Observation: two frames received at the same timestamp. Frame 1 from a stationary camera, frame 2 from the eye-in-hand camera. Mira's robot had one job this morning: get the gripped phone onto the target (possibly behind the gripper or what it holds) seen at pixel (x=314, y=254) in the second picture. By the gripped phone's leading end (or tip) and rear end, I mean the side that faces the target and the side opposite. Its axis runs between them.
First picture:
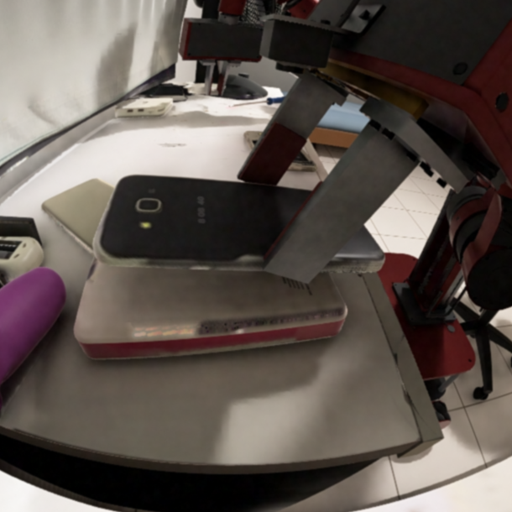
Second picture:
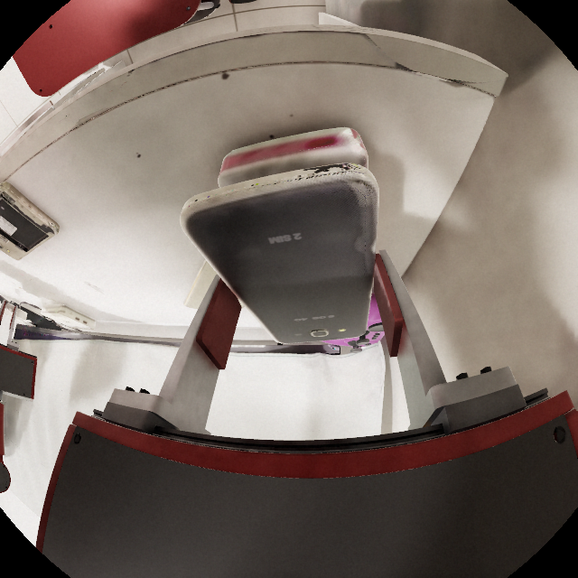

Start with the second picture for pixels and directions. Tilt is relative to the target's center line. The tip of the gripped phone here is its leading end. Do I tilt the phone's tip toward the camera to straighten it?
Yes.

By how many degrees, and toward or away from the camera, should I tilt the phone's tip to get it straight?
6.2 degrees, toward the camera.

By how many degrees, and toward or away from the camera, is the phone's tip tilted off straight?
6.2 degrees, away from the camera.

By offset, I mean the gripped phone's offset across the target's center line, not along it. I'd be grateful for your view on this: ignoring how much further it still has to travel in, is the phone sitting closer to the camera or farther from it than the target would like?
closer

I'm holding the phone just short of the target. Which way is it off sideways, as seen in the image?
Left.

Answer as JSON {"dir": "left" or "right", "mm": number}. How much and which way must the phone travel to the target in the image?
{"dir": "right", "mm": 6.8}

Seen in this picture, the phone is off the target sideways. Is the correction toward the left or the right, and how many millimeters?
Toward the right, 6.8 mm
